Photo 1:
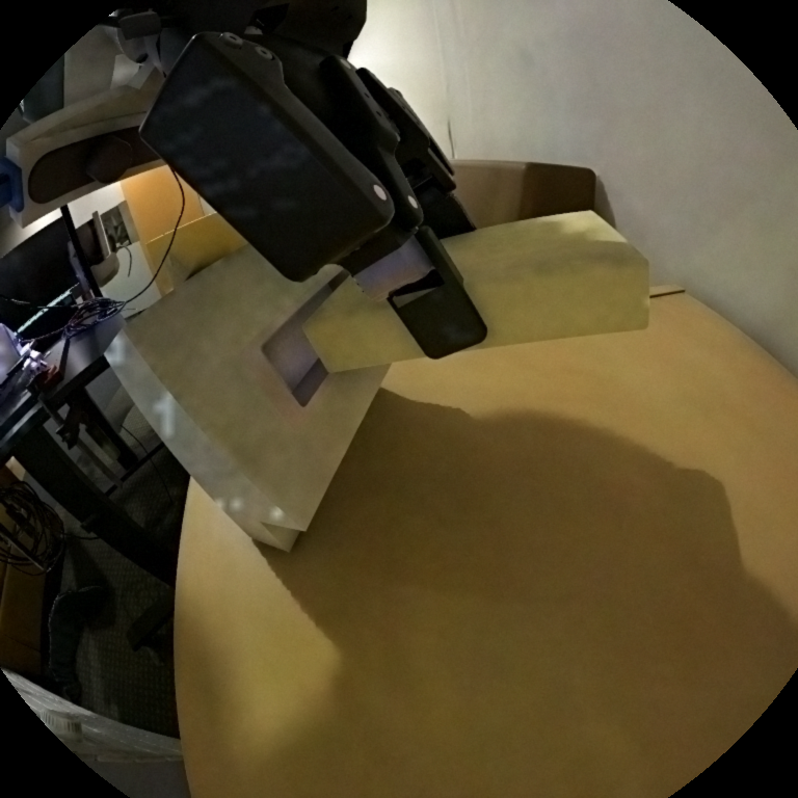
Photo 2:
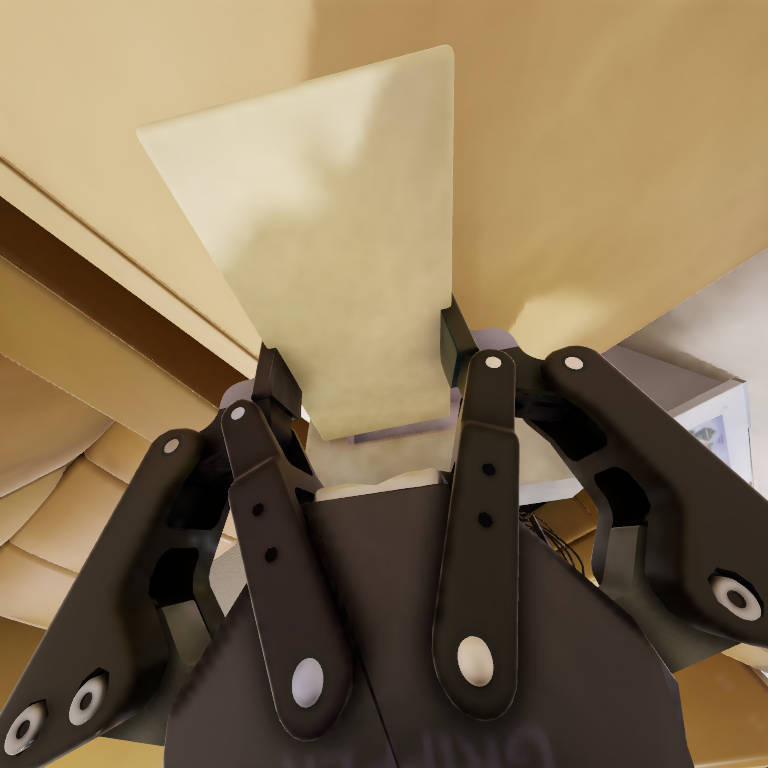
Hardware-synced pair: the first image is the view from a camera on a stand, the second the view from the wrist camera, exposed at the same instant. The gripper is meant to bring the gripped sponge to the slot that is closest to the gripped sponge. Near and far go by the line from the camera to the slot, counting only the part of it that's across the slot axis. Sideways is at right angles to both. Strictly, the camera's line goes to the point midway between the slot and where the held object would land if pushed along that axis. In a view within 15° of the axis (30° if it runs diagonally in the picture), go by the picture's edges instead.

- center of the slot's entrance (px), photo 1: (327, 325)
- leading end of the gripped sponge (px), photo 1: (347, 308)
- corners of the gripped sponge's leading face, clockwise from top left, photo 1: (363, 260), (380, 297), (327, 375), (298, 326)
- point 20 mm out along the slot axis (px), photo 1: (366, 313)
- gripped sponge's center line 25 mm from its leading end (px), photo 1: (396, 295)
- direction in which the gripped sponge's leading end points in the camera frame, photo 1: [-0.89, 0.09, 0.44]
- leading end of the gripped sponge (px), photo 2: (384, 413)
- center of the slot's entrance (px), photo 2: (411, 412)
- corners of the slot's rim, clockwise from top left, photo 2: (347, 403), (468, 382), (487, 422), (347, 445)
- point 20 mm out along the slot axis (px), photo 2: (409, 387)
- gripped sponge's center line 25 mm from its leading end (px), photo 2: (374, 380)
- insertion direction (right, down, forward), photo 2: [0.15, 0.68, 0.72]
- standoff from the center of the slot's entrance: 2.0 mm
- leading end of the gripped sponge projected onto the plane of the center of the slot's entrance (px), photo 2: (384, 415)
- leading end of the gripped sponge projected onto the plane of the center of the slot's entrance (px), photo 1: (343, 310)
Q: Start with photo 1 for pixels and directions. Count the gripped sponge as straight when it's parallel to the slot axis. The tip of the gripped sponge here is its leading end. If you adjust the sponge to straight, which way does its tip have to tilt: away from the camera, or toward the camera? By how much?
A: Away from the camera, 3 degrees
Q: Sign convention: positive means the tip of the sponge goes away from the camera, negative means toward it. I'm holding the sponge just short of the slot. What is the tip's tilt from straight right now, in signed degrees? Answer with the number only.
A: -3
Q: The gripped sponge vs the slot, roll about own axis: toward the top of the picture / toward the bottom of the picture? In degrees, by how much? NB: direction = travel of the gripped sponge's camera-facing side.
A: 1 degree down
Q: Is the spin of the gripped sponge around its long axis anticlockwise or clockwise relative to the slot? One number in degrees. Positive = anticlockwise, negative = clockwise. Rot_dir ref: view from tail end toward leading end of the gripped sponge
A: 1
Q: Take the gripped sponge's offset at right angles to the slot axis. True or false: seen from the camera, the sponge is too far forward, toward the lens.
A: False
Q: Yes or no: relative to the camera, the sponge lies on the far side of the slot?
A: Yes
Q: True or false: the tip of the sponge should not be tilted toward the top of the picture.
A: True
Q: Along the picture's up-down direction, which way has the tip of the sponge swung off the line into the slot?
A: Upward
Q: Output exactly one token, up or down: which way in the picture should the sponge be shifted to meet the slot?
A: down
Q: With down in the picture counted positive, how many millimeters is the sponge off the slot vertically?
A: -4.2 mm
